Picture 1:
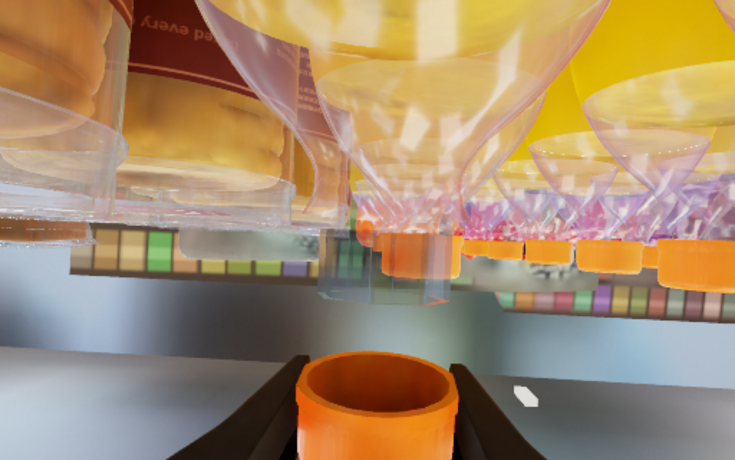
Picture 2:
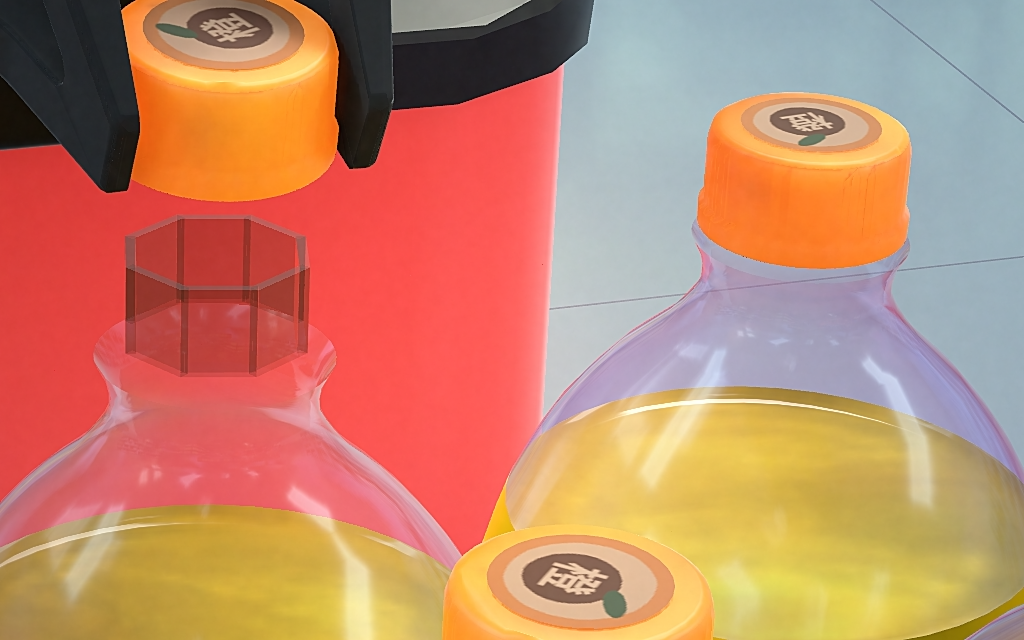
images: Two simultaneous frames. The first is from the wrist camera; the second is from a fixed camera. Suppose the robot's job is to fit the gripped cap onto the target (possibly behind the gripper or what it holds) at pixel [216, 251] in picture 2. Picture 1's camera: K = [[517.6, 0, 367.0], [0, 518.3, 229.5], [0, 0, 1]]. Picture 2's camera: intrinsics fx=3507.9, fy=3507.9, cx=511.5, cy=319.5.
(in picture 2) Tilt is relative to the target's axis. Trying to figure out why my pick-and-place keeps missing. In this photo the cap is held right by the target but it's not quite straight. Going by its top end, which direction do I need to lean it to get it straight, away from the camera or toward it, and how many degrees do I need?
Away from the camera, 7.4°
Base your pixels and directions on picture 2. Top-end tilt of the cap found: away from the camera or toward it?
The top end is tilted 7.4° toward the camera.
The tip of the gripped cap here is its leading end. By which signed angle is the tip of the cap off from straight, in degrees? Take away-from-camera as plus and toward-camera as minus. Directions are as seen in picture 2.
+7.4°
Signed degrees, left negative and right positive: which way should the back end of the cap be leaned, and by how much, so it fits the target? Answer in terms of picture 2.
-2.1°
